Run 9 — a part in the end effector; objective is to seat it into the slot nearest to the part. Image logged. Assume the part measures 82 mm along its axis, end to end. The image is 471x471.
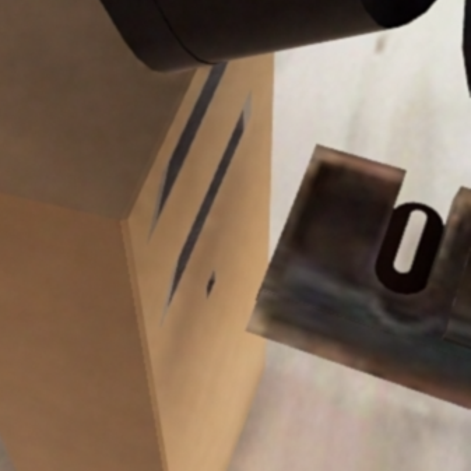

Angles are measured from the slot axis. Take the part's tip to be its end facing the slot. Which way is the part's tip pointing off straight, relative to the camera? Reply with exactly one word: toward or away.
toward
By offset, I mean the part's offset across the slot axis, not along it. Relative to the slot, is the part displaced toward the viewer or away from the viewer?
Away from the viewer
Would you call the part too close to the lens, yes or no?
No
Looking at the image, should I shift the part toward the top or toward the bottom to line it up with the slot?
Shift it toward the top of the image.
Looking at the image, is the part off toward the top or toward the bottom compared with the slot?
It's off toward the bottom of the image.
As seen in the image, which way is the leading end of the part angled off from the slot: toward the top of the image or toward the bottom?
top
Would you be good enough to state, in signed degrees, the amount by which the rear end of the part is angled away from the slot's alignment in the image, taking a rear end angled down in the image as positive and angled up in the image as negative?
+5.7°
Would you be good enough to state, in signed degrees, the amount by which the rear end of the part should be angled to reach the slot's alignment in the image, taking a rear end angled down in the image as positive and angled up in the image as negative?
-5.7°
